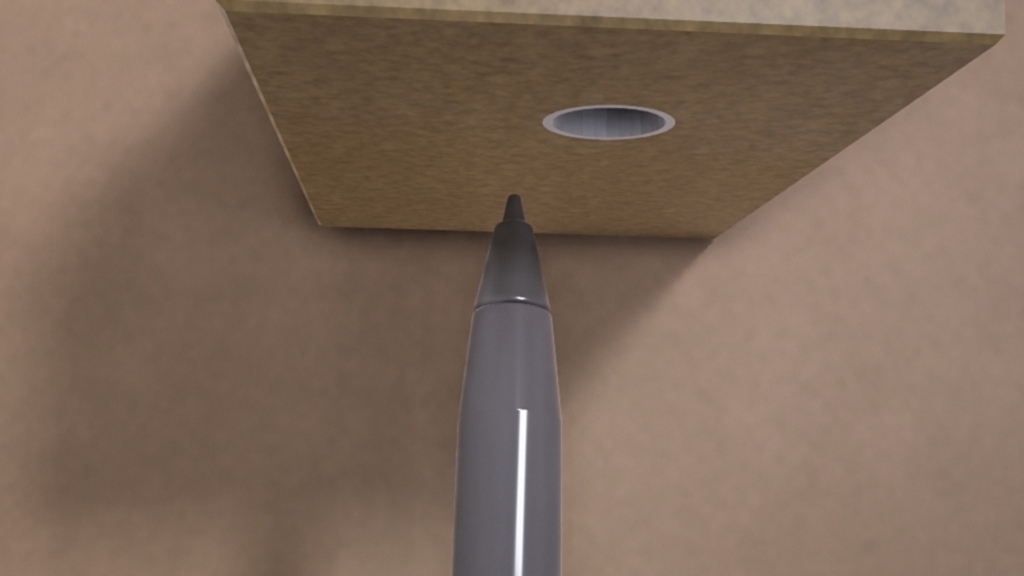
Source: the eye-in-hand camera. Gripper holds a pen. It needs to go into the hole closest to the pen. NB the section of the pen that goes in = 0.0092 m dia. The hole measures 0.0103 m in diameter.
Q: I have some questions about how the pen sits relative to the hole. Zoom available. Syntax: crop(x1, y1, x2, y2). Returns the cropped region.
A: crop(240, 0, 720, 480)
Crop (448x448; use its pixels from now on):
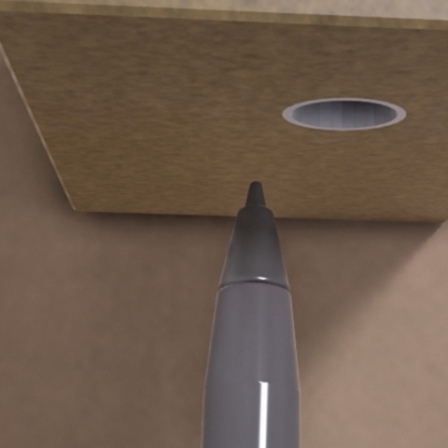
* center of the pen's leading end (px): [256, 181]
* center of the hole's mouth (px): [344, 115]
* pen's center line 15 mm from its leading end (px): [253, 322]
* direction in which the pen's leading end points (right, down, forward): [0.02, -0.94, 0.34]
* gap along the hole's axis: 6 mm
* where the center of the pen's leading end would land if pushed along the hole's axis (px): [257, 127]
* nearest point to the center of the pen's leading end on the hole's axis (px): [343, 171]
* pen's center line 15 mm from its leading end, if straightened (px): [253, 329]

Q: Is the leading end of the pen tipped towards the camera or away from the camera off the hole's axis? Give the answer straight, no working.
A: away

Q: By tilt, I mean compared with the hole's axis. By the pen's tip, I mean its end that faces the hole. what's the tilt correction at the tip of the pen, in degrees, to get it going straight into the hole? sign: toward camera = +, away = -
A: +12.6°

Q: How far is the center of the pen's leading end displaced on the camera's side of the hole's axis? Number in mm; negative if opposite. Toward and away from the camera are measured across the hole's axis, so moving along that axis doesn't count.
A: -5

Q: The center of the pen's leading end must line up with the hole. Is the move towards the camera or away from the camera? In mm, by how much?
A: 5 mm towards
